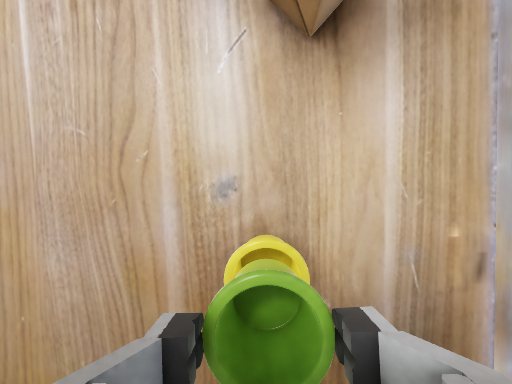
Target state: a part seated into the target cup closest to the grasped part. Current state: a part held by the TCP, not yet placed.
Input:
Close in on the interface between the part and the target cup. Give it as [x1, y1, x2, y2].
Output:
[170, 214, 340, 384]
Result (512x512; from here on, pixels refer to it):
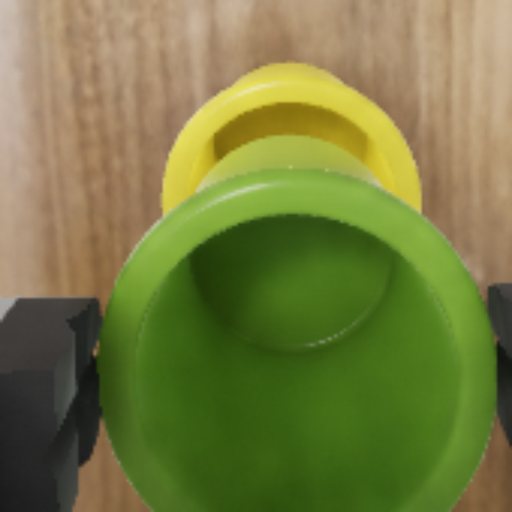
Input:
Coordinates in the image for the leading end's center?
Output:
(290, 241)
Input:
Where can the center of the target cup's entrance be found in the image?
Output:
(290, 206)
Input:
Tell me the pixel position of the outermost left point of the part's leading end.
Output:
(183, 241)
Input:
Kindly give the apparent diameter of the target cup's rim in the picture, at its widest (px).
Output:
213 px
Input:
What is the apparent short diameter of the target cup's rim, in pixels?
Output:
203 px
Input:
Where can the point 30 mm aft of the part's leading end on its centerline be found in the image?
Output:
(294, 347)
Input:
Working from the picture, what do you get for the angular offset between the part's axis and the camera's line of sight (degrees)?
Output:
25°
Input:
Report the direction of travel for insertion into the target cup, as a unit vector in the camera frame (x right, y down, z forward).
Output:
[0.04, -0.06, 1.00]
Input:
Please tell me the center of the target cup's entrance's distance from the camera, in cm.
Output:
14.4 cm
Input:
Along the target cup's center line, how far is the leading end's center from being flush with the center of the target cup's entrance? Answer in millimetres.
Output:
17.0 mm
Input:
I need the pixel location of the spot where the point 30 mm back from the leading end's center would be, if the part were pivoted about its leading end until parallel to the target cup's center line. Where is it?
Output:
(292, 362)
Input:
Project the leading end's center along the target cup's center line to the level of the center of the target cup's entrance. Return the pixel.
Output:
(289, 197)
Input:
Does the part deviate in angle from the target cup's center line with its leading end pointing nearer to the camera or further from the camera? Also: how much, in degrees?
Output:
Further, 4°
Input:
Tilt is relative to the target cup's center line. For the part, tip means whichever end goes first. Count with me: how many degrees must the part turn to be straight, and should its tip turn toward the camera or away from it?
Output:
4 degrees, toward the camera.
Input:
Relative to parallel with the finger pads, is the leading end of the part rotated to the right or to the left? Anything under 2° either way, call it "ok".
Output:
ok
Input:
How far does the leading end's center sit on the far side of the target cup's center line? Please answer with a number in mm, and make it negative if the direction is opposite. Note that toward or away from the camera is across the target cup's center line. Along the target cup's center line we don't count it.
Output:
-2.1
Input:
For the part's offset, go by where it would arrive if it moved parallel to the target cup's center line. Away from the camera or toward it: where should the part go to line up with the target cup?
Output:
Away from it
